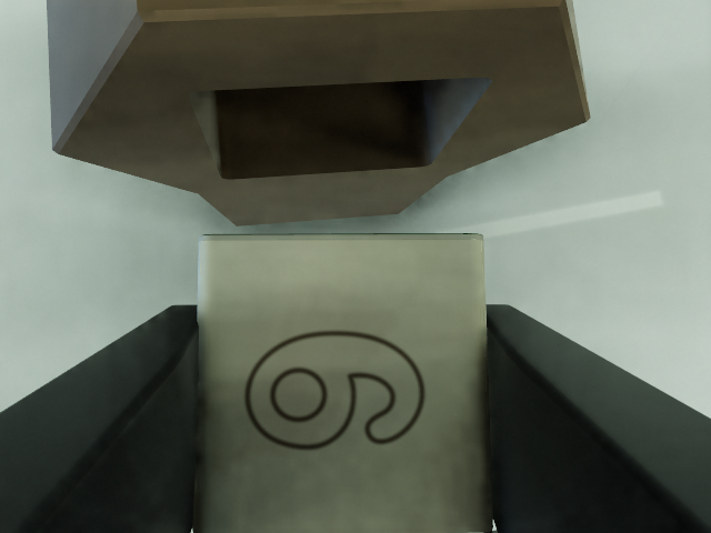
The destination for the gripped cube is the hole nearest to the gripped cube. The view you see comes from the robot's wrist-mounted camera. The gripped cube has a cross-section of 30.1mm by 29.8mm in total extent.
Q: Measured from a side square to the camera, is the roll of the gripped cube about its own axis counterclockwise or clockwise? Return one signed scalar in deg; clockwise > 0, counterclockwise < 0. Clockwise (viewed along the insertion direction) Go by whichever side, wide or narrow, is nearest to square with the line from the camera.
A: -1
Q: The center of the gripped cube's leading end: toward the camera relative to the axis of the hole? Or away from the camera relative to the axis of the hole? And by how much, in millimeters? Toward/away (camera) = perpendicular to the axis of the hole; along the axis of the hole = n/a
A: Toward, 0.1 mm
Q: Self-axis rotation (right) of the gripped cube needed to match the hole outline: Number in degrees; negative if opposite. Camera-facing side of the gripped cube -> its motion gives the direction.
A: 5
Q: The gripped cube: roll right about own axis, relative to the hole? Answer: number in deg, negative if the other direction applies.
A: -5
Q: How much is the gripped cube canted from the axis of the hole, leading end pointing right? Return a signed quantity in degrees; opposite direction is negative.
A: 5
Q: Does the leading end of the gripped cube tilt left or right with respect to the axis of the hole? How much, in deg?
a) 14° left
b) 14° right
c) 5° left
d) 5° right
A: d
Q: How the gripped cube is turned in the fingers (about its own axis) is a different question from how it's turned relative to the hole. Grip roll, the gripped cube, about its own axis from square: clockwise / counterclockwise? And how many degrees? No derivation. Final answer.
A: Counterclockwise, 3°
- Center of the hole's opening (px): x=334, y=137
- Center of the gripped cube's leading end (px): x=343, y=253
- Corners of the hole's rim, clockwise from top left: x=185, y=91, x=496, y=76, x=429, y=166, x=222, y=180
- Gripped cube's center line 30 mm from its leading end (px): x=343, y=499
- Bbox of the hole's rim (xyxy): [185, 76, 496, 180]
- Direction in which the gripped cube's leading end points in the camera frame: [-0.01, -0.99, 0.12]
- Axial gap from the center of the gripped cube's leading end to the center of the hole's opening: 15.3 mm
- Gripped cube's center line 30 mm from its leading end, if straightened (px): x=366, y=498
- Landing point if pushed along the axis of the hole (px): x=331, y=137
